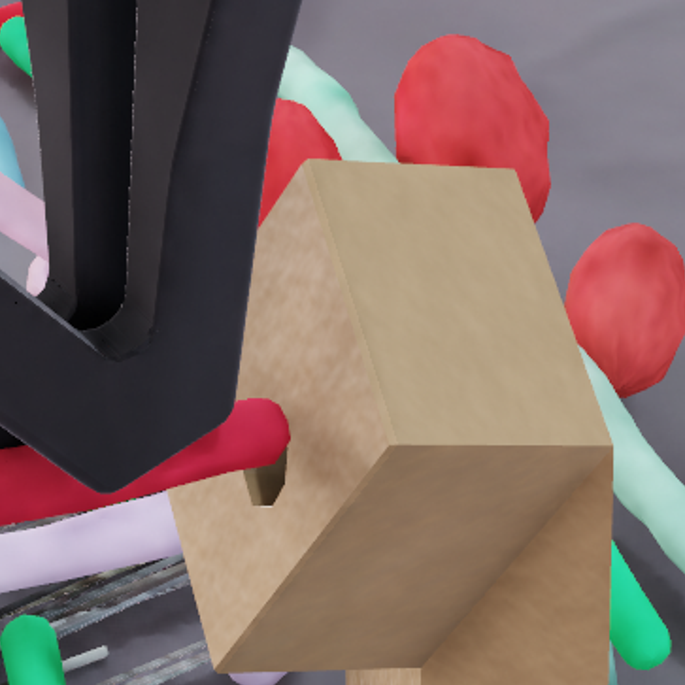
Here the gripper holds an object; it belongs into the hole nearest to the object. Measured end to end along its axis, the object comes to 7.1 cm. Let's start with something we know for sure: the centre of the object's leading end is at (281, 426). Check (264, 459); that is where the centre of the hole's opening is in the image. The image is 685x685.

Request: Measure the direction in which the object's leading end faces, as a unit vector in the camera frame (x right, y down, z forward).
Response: [0.85, -0.12, 0.52]
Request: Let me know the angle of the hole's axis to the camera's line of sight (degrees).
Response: 62°
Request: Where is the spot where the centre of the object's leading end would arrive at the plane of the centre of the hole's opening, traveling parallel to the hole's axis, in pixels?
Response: (299, 426)
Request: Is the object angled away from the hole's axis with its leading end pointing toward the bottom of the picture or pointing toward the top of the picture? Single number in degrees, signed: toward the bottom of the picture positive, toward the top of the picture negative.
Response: -10
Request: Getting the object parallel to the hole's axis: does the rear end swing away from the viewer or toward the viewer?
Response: Away
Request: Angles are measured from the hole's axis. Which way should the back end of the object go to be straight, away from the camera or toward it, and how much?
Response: Away from the camera, 4 degrees.
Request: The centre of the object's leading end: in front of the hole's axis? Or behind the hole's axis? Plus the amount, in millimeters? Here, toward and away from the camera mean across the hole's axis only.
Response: In front, 7.0 mm
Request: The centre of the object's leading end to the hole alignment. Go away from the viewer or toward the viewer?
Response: Away
